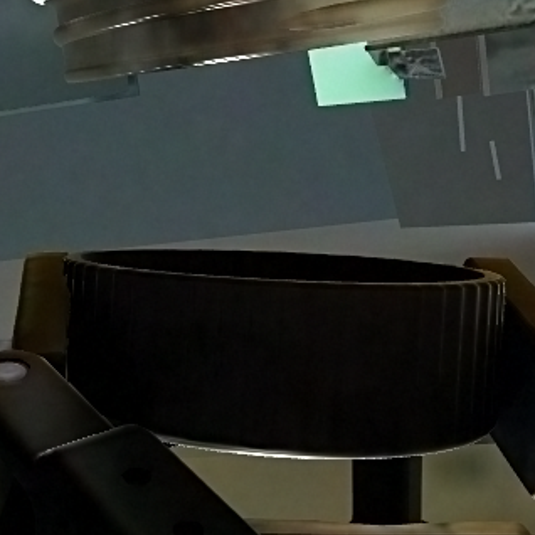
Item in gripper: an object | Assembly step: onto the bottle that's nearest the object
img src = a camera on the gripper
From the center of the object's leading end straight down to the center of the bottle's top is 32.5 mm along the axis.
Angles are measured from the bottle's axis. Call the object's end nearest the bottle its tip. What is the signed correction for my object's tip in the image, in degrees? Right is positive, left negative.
-9°

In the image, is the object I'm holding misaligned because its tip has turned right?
Yes

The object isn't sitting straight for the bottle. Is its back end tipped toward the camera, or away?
Toward

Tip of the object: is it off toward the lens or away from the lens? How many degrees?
Away from the lens, 8°

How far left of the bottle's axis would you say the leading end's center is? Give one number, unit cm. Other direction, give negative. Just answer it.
0.0
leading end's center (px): (275, 262)
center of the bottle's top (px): (249, 56)
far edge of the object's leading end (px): (270, 250)
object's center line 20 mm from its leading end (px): (270, 386)
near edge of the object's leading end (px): (284, 281)
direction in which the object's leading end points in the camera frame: [0.03, -1.00, -0.06]
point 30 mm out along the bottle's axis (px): (270, 244)
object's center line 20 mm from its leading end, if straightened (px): (289, 381)
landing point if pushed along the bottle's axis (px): (252, 56)
